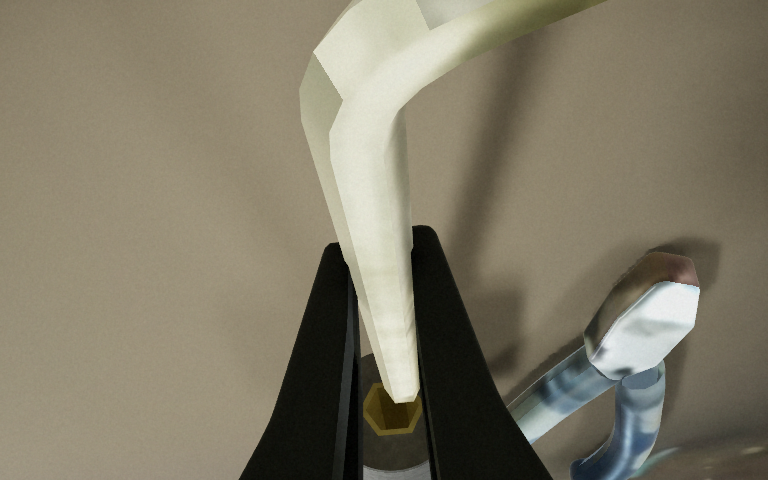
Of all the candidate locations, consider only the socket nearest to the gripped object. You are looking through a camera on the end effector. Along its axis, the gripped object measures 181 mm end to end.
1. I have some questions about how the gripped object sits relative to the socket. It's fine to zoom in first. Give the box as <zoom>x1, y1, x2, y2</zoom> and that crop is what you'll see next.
<zoom>340, 290, 490, 440</zoom>
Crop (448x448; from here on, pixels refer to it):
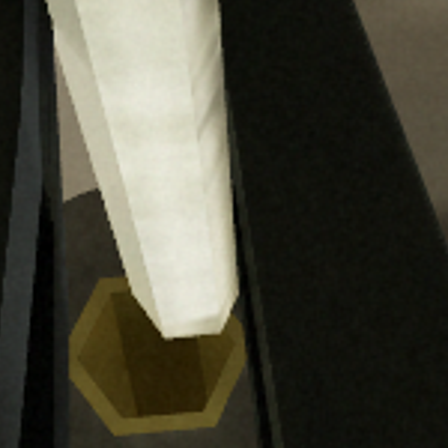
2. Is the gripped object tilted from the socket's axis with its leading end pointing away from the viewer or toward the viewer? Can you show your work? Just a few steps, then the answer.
If it were straight, the gripped object would be seen about 25° from end-on
It's seen about 9° from end-on
Its rear end leans 25 - 9 = 16° toward the viewer, so its leading end points away from the viewer
Final answer: away
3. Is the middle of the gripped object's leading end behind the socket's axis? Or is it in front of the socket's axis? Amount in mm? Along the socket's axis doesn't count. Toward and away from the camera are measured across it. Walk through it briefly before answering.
Leading end at (188, 287), socket at (156, 351)
Gap along the axis ≈ 7.2 mm
Pushed straight in, it lands at (193, 321)
Its miss has a component of 22.0 px away from the viewer
Scale that way ≈ 10.61 px/mm
Offset = 22.0 / 10.61 = 2.1 mm
Final answer: behind, 2.1 mm
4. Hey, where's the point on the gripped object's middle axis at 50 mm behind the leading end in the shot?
(167, 165)
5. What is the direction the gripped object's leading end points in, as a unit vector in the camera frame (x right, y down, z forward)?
[0.05, 0.32, 0.95]
